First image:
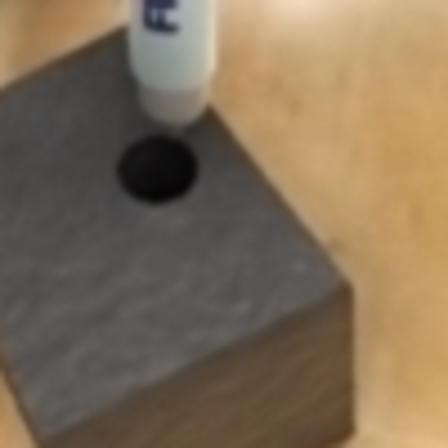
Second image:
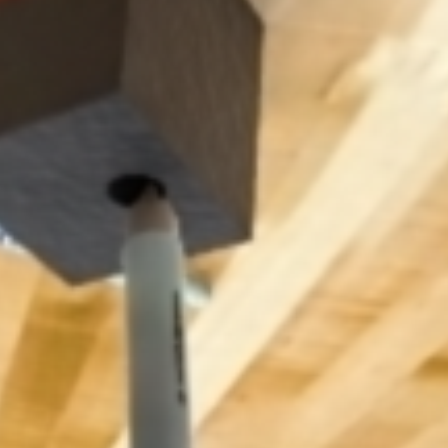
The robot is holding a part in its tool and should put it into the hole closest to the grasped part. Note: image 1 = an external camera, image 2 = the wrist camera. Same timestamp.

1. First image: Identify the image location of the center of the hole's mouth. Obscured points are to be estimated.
[157, 168]

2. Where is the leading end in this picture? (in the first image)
[175, 135]

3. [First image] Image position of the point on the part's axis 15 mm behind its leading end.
[172, 60]

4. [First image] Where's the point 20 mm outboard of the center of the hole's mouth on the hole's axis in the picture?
[135, 84]

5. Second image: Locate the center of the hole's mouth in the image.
[135, 191]

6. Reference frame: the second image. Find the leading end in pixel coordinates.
[149, 184]

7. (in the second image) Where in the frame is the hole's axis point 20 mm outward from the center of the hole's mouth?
[127, 287]

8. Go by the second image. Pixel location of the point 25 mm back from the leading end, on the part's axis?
[154, 298]

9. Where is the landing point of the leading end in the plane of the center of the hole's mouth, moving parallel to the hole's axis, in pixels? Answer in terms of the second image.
[150, 177]

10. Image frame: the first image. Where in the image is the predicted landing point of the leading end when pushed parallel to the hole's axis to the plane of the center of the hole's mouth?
[176, 141]

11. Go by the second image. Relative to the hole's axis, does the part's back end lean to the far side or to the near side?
near side

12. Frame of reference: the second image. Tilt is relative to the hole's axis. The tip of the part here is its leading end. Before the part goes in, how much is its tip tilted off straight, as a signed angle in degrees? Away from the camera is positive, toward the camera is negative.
+7.6°

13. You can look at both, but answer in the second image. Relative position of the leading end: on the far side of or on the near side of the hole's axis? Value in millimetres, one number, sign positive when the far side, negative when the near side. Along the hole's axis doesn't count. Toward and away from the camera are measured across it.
-4.5

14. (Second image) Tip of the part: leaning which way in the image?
Left

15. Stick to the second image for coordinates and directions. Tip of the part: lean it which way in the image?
Right

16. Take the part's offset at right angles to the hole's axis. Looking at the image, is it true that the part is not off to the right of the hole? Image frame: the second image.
No

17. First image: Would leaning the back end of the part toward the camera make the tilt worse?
No

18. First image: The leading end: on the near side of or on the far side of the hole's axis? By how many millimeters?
3.8 mm to the far side

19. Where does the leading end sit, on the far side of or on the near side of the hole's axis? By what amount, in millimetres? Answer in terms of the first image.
3.8 mm to the far side
